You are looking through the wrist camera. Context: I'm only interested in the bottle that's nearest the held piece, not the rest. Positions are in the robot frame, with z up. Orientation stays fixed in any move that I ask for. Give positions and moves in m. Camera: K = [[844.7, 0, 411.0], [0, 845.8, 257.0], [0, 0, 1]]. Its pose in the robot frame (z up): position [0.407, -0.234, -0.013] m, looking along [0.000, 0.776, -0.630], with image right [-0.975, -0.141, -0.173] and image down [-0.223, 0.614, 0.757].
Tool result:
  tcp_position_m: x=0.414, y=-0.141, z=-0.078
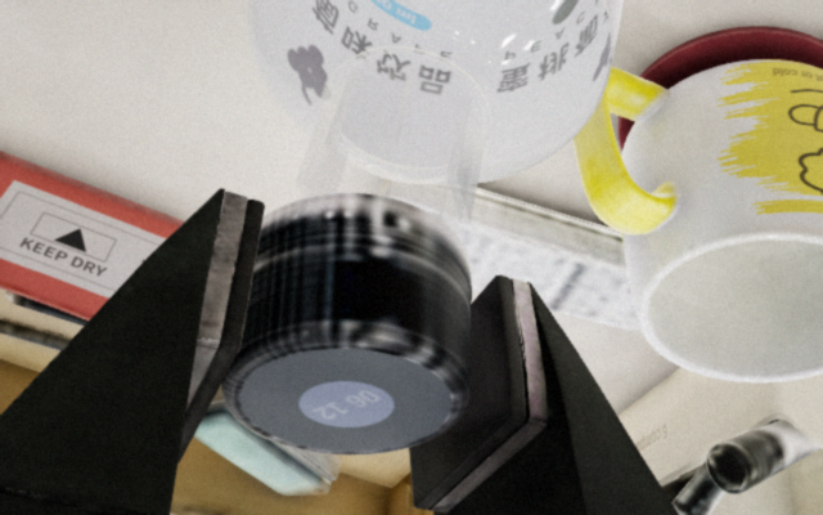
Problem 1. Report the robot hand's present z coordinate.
-0.078

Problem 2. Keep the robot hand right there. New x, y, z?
x=0.414, y=-0.141, z=-0.078
